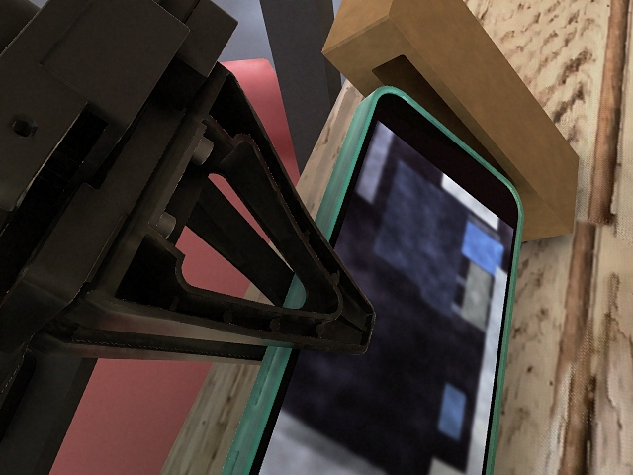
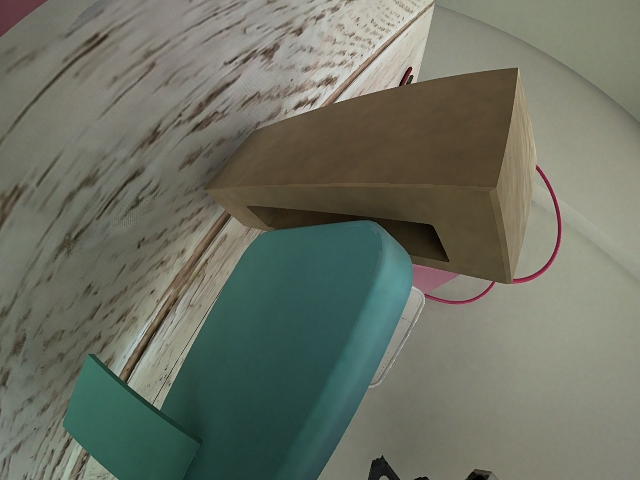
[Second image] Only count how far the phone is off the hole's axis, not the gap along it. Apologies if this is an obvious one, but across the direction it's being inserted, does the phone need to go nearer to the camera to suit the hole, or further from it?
further
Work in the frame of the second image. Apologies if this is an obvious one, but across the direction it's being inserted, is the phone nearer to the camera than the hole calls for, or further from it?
nearer
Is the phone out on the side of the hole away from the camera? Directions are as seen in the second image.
No
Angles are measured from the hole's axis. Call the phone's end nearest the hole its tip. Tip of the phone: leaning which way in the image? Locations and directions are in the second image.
Left
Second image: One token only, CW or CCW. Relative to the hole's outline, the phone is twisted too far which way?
CCW
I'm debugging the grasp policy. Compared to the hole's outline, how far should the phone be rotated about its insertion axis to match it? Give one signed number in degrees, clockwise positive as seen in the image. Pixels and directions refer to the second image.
11°
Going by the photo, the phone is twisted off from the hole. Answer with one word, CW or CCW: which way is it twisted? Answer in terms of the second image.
CCW
